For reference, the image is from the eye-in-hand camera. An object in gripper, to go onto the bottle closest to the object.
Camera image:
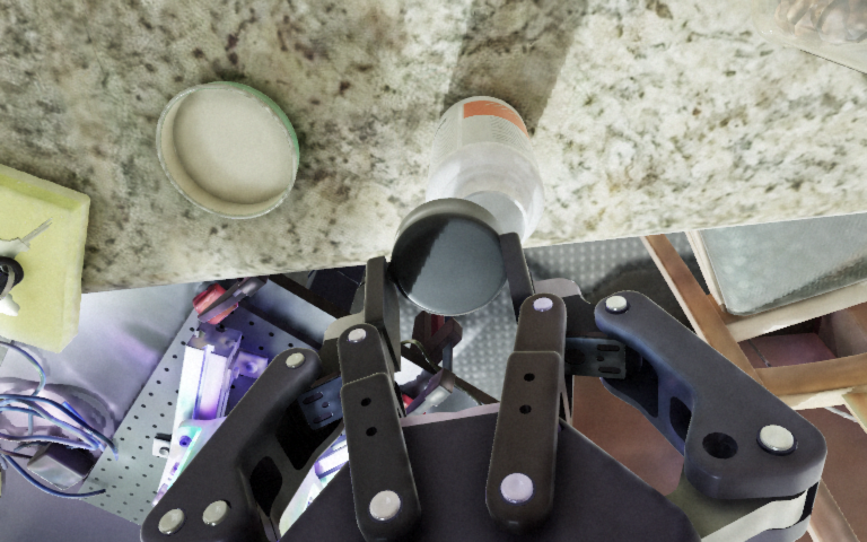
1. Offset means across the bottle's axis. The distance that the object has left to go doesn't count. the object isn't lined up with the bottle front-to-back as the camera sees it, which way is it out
forward, toward the camera
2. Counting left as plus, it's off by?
14.0 mm
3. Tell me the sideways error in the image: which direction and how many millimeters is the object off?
Left, 14.0 mm
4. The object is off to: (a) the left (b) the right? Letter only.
a
